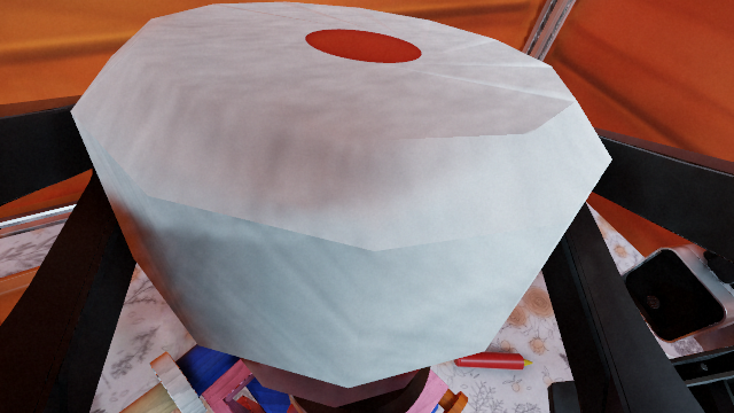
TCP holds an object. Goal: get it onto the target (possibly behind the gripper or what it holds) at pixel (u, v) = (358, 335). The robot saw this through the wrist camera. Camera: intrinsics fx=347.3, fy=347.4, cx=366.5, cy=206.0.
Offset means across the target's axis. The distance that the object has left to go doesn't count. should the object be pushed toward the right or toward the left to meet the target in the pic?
toward the right

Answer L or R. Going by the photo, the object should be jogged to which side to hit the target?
R

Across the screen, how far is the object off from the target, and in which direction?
8 mm to the left

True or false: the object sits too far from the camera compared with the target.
True

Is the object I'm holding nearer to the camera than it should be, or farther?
It's farther than it should be.

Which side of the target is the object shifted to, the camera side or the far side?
The far side, 5 mm.

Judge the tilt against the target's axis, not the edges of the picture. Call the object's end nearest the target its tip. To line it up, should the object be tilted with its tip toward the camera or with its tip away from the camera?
Tilt it 13° with its tip away from the camera.
